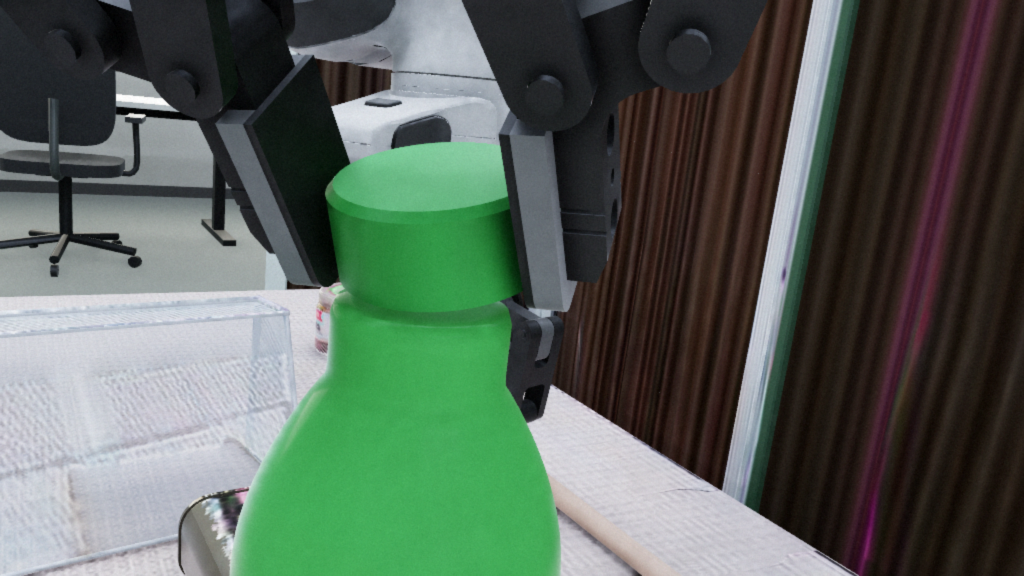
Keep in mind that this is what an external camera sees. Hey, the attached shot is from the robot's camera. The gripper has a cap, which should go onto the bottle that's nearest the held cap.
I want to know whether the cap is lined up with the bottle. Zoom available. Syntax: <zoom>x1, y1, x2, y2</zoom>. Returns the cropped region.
<zoom>220, 10, 600, 390</zoom>
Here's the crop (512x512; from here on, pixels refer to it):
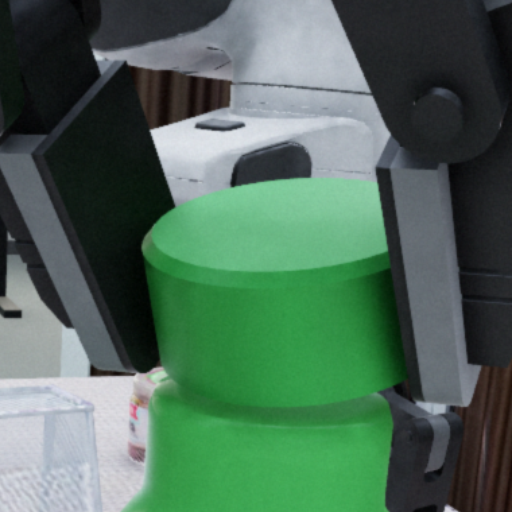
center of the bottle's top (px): [274, 394]
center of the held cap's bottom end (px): [303, 337]
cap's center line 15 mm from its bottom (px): [294, 237]
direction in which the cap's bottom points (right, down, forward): [0.05, 0.89, 0.46]
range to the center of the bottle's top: 14.7 cm
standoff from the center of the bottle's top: 7.8 mm
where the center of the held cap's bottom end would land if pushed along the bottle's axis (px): [298, 391]

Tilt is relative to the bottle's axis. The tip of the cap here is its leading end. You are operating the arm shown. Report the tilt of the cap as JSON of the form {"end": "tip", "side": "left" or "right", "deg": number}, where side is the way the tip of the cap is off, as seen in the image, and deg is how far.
{"end": "tip", "side": "right", "deg": 10}

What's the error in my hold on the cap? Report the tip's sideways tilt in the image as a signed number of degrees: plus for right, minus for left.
10°

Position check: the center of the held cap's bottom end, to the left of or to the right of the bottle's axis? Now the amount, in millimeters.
right, 3.3 mm

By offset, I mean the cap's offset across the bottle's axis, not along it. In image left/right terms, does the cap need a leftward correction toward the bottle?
Yes

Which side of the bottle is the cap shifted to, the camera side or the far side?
The far side, 3.1 mm.

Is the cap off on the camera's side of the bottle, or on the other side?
the other side

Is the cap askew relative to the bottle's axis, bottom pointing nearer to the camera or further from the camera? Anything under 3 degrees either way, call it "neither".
further

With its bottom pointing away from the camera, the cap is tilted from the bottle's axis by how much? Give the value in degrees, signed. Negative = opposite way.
14
